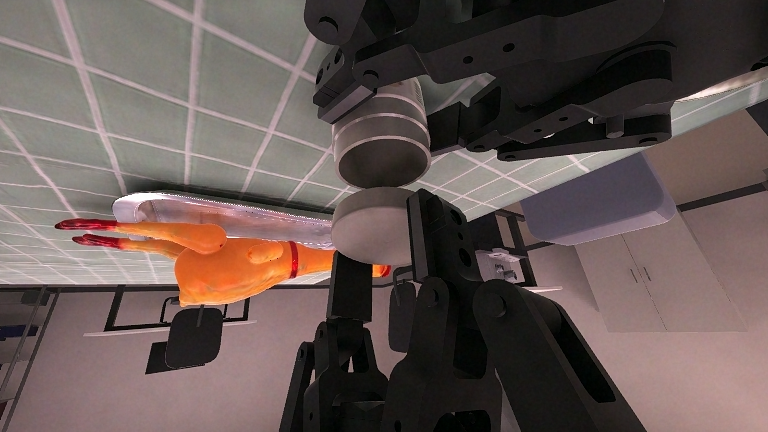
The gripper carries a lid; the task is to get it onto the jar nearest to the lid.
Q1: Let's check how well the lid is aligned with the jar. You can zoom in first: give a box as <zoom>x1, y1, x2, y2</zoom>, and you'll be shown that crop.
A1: <zoom>280, 100, 480, 300</zoom>
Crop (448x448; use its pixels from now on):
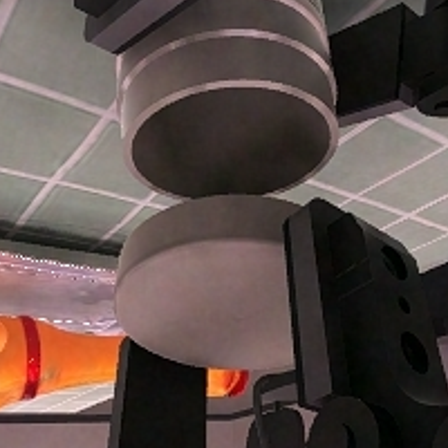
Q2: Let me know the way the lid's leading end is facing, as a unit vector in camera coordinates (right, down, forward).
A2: [0.01, -0.80, 0.59]
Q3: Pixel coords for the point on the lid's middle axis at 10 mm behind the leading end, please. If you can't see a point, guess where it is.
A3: (237, 312)
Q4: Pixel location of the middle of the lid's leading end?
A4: (237, 274)
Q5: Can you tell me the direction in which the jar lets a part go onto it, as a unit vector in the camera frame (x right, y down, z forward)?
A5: [-0.09, -0.92, 0.38]
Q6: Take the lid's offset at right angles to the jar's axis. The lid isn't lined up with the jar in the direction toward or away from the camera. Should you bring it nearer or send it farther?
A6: Nearer
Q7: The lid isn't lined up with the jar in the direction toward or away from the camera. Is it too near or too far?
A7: Too far
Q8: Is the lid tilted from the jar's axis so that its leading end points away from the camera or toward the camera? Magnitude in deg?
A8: 15° away
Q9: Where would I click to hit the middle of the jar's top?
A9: (231, 153)
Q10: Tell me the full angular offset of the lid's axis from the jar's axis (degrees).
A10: 15
